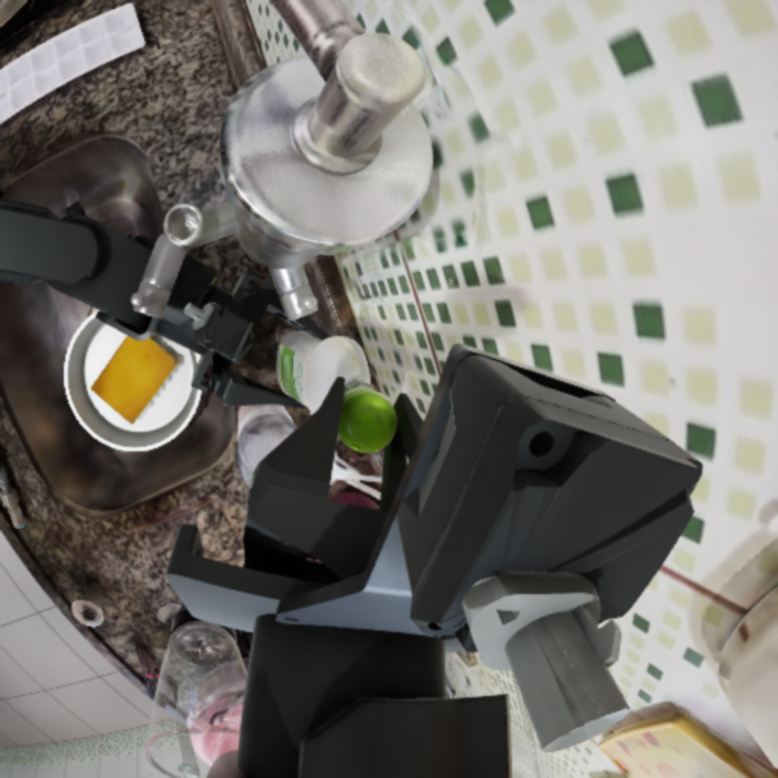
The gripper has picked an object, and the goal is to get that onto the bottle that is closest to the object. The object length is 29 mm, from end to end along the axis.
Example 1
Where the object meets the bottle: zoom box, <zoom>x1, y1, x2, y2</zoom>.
<zoom>250, 330, 420, 500</zoom>
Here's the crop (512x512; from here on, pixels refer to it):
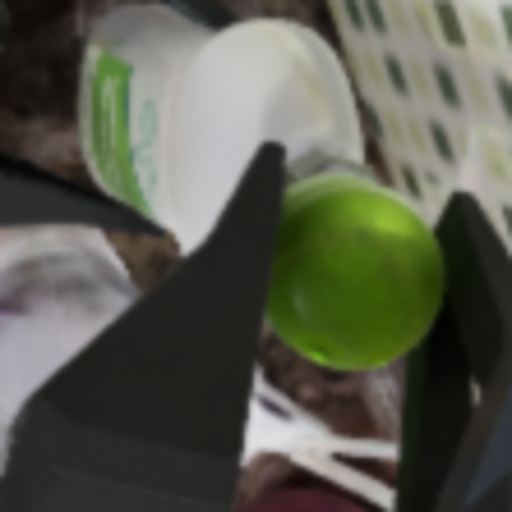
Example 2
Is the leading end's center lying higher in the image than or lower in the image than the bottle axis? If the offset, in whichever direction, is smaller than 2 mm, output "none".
higher
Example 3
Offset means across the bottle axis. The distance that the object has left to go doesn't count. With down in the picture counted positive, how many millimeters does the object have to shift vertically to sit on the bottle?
2.9 mm
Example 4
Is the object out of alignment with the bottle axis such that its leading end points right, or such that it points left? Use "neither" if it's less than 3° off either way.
right
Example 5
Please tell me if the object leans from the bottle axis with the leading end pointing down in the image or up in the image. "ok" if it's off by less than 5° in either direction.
down
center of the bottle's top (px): (339, 209)
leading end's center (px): (333, 258)
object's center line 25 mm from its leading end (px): (355, 282)
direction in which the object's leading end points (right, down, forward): [-0.19, -0.07, 0.98]
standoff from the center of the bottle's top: 47.4 mm
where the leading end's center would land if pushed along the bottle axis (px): (253, 201)
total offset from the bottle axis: 17.5 mm
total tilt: 14°
